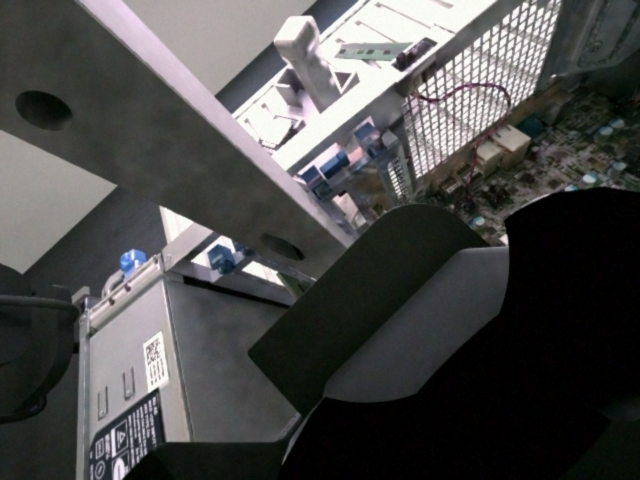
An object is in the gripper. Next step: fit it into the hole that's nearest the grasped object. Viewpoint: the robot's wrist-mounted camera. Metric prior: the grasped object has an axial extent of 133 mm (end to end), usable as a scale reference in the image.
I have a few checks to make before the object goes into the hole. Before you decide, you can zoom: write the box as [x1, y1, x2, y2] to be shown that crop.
[240, 220, 340, 320]
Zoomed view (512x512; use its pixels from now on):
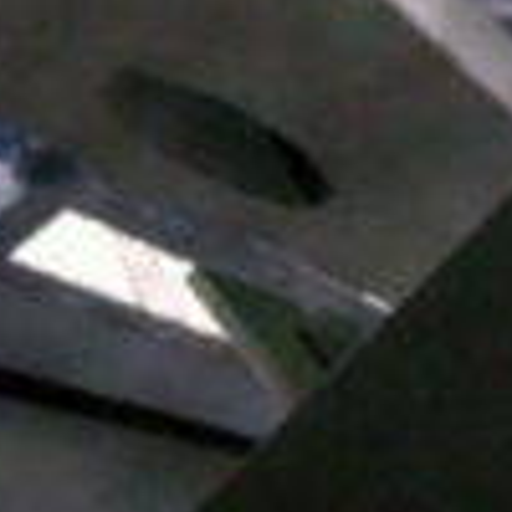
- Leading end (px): [277, 300]
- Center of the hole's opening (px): [229, 148]
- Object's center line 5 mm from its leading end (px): [311, 342]
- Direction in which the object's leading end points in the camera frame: [-0.62, -0.63, 0.46]
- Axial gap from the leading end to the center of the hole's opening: 10.0 mm
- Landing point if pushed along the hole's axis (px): [232, 211]
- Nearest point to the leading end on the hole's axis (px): [277, 241]
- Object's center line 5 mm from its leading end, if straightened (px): [300, 348]
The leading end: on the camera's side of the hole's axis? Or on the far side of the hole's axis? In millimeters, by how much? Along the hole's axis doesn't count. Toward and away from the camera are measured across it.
Far side, 9.6 mm
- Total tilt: 12°
